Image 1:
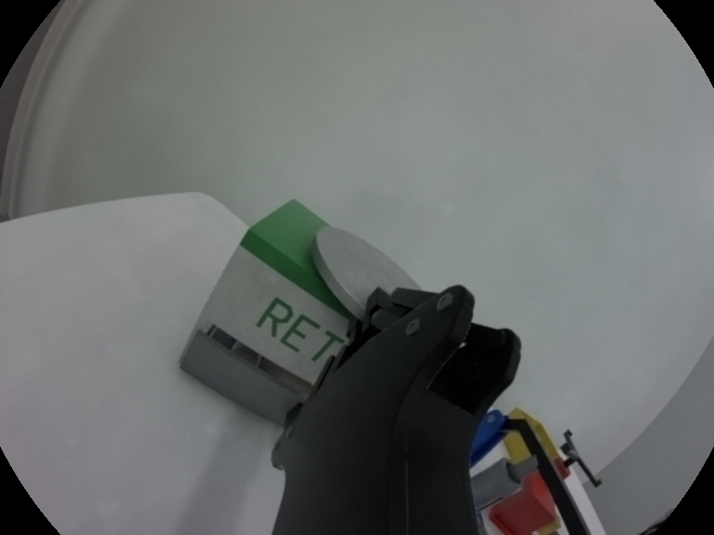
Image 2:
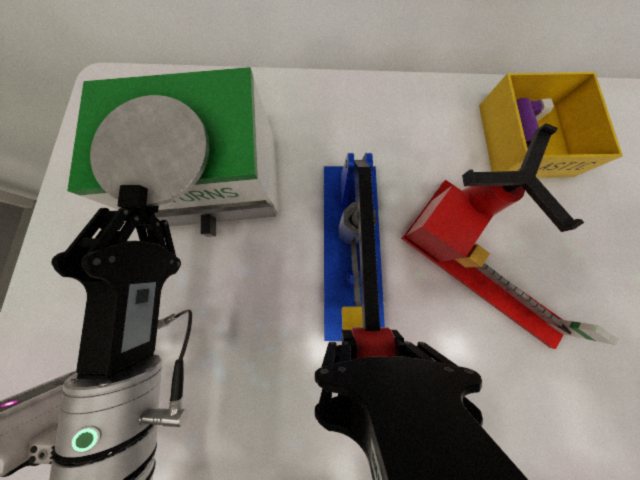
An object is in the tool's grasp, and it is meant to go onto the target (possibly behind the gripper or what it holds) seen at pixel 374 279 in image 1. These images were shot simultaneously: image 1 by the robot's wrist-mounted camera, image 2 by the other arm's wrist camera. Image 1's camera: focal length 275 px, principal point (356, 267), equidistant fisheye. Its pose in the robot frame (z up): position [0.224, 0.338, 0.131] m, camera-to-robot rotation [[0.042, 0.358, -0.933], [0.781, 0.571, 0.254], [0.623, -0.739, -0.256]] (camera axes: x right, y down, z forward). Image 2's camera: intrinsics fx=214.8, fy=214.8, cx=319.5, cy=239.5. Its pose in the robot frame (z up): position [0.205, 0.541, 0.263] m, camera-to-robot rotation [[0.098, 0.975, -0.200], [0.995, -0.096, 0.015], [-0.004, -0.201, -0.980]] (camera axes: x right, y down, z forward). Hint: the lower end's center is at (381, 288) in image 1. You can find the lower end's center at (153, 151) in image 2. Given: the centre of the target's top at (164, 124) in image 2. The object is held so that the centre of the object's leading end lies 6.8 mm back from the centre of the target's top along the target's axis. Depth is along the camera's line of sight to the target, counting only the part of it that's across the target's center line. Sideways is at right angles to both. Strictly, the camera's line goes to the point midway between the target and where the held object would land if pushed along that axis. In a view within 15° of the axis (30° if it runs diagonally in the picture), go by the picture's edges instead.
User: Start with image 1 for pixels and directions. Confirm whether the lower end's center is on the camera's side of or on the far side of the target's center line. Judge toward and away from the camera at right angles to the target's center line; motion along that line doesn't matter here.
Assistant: Camera's side
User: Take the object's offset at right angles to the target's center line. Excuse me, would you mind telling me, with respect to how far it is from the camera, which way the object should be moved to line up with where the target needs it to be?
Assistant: Farther from the camera
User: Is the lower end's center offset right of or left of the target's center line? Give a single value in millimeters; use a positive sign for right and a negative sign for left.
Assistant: 8
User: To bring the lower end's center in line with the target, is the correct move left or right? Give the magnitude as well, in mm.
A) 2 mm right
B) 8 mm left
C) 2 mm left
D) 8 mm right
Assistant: B
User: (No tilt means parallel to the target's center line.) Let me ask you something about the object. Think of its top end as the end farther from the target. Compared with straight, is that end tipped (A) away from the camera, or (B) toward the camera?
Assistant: B
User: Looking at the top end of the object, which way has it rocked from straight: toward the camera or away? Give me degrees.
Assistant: Toward the camera, 4°
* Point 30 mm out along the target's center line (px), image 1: (400, 248)
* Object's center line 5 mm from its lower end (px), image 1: (386, 283)
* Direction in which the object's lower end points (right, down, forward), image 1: [-0.61, 0.72, 0.33]
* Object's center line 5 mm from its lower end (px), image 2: (148, 148)
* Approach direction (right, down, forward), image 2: [0.00, 0.20, 0.98]
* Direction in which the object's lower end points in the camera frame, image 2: [0.02, 0.13, 0.99]
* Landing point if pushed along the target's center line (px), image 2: (158, 155)
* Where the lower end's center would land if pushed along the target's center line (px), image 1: (374, 296)
